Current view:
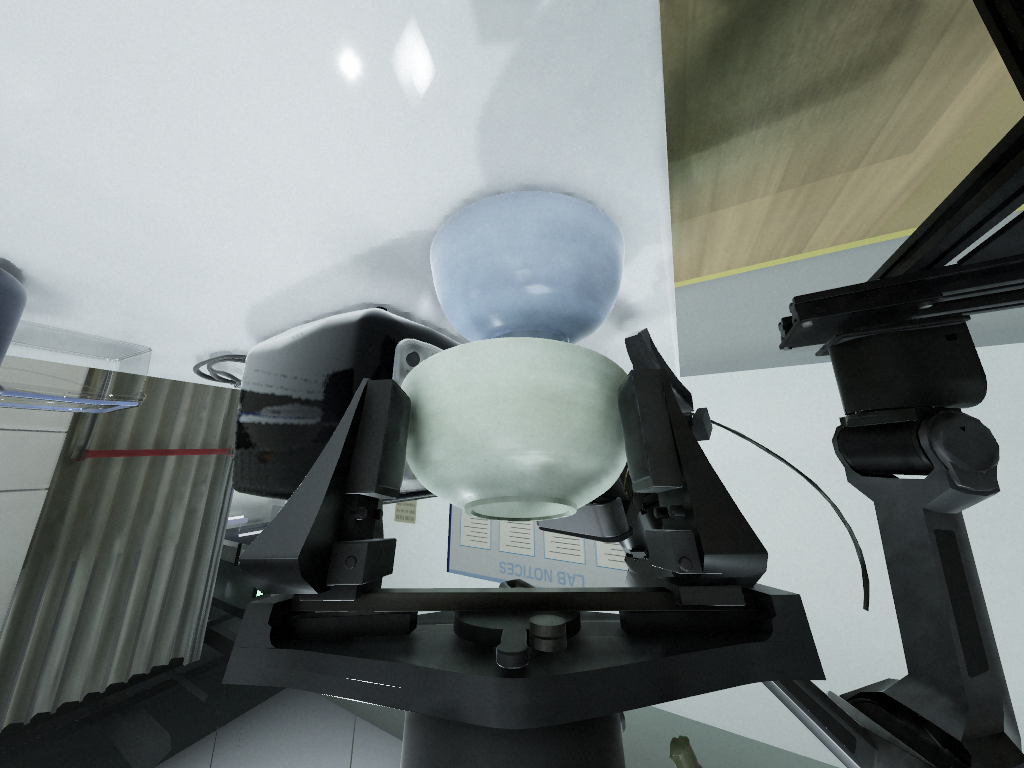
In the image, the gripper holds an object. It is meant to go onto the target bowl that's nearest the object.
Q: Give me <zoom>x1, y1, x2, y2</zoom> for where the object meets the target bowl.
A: <zoom>320, 110, 730, 520</zoom>
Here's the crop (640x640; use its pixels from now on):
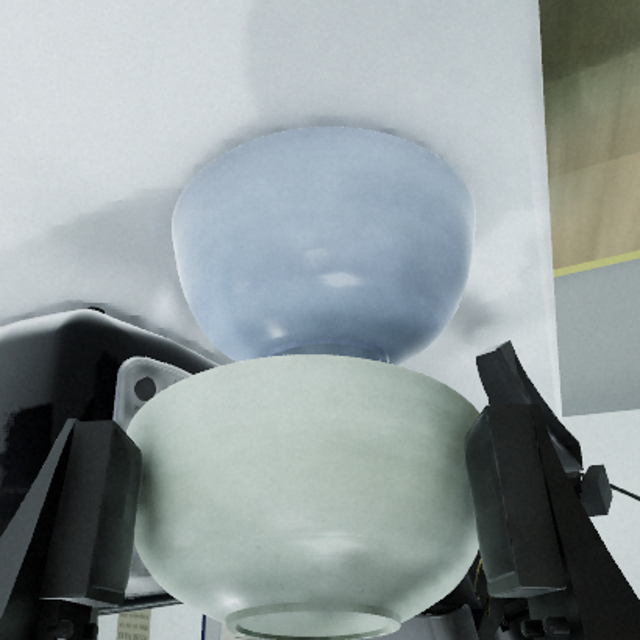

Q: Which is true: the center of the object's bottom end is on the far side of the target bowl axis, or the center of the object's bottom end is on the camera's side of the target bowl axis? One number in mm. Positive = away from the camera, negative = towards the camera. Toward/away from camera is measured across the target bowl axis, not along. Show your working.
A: Leading end at [307, 468], target bowl at [324, 368]
Gap along the axis ≈ 44.9 mm
Pushed straight on, it lands at [306, 356]
Its miss has a component of 12.6 px towards the camera
Scale that way ≈ 0.88 px/mm
Offset = 12.6 / 0.88 = 14.3 mm
=> -14.3

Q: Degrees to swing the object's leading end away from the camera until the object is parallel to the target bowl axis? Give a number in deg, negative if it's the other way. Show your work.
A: If it were straight, the object would be seen about 82° from end-on
It's seen about 62° from end-on
Its back end leans 82 - 62 = 20° towards the camera, so its leading end points away from the camera
=> -20

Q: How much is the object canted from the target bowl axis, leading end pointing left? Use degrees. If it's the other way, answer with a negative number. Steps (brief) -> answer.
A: Leading end at [307, 468]
50 mm back along its center line: [310, 607]
If it were straight, that would be at [308, 608]
The difference has a component of 2.3 px right
At about 2.97 px/mm, that's 2.3 / 2.97 = 0.8 mm
Its back end leans asin(0.8 / 50) = 1° that way, so its leading end points left
=> 1
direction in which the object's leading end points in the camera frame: [-0.01, -0.84, 0.54]
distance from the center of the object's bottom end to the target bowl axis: 16.1 mm
